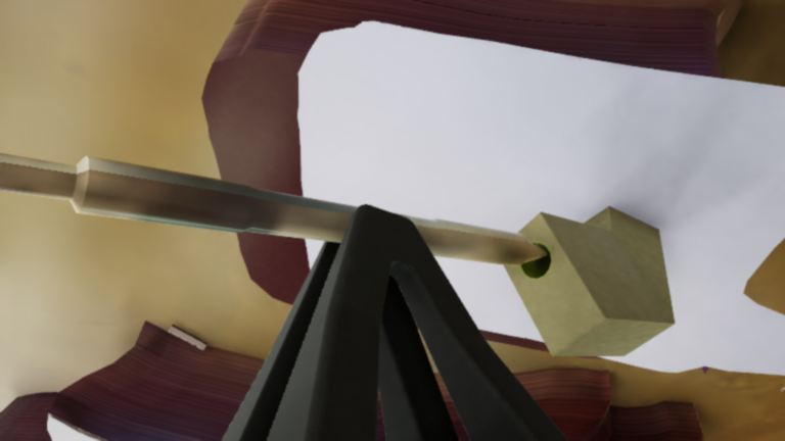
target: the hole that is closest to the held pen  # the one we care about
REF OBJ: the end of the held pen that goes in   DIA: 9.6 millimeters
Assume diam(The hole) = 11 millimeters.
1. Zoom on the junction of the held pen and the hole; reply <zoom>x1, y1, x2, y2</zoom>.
<zoom>450, 180, 600, 330</zoom>
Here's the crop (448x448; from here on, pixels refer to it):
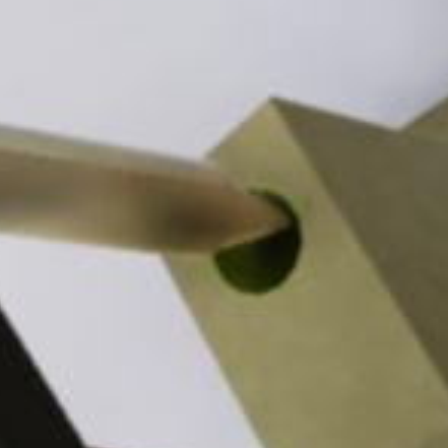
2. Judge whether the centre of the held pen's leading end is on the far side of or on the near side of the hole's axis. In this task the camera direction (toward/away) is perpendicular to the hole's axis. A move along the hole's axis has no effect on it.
Near side
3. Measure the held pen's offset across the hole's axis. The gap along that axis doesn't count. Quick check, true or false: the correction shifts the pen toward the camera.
False
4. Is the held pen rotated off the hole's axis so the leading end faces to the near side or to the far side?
Near side
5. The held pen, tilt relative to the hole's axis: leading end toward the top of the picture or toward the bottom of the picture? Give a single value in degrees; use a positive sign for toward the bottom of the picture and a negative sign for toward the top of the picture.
-1
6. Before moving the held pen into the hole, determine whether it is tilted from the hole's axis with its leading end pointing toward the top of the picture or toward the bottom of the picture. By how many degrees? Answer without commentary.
1° up
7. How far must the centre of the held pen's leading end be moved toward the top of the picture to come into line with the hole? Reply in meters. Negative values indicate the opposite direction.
-0.0024
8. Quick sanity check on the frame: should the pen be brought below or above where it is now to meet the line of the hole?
Below
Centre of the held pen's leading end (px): (285,222)
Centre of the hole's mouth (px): (255,241)
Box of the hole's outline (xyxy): [212, 189, 301, 294]
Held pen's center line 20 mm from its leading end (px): (150,202)
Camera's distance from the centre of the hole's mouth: 18.5 cm
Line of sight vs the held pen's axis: 38°
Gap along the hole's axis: 0.0008 m
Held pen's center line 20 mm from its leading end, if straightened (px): (160,198)
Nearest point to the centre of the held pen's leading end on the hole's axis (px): (251,240)
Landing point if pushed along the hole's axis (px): (290,223)
